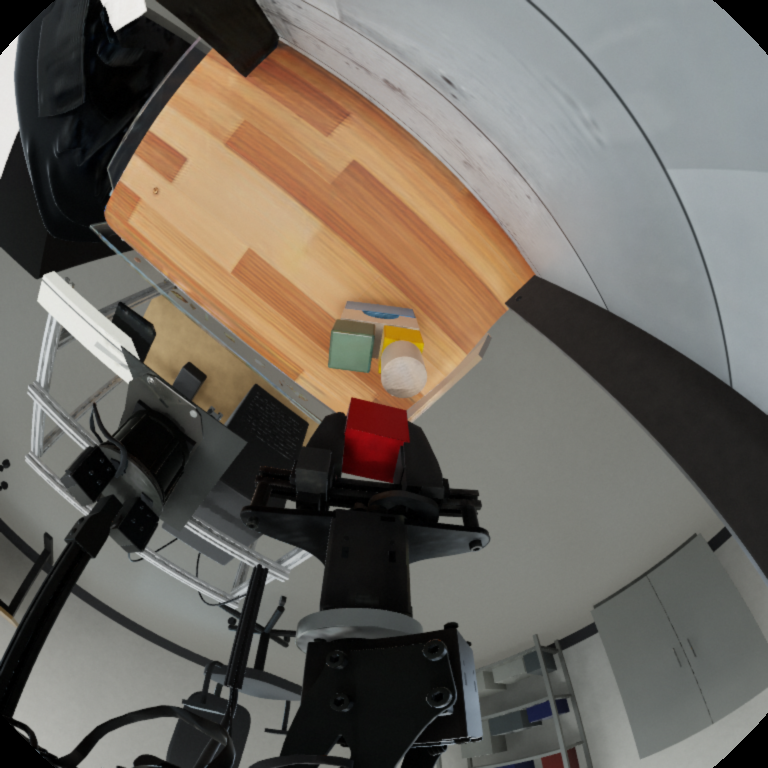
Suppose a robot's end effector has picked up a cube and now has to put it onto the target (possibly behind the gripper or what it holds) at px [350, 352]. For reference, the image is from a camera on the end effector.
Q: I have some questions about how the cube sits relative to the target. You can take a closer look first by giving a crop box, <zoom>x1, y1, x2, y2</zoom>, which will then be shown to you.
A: <zoom>280, 310, 460, 490</zoom>
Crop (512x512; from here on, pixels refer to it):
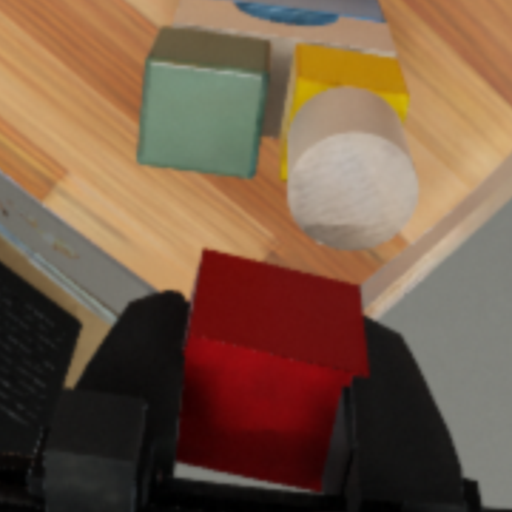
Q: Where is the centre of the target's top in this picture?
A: (201, 121)
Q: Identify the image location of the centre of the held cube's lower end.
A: (263, 326)
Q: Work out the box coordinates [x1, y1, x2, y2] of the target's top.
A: [135, 58, 270, 182]
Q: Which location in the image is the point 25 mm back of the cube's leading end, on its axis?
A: (259, 406)
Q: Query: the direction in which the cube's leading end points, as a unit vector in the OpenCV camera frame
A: [0.00, -0.46, 0.89]
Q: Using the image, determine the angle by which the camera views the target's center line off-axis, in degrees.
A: 22 degrees
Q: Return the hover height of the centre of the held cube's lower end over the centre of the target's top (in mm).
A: 61.7 mm
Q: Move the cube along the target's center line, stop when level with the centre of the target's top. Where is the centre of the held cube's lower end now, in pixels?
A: (267, 188)
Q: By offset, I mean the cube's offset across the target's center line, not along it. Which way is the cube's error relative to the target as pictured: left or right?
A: Right
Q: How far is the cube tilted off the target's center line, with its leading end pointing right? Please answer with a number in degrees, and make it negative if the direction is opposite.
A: 1
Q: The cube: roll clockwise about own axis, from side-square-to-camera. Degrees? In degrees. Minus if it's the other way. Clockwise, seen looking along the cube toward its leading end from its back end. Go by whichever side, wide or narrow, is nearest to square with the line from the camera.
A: 12
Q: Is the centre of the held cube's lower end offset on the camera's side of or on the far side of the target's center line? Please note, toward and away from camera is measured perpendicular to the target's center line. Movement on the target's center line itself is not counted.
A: Far side
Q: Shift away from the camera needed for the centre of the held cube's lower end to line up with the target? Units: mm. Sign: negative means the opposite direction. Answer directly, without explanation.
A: -16.0
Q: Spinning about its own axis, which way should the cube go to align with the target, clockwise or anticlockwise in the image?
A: It should go anticlockwise.
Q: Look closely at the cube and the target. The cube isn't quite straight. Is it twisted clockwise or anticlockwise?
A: clockwise
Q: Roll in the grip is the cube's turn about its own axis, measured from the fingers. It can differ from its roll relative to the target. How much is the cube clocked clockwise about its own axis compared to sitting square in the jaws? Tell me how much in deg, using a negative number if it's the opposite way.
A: 7
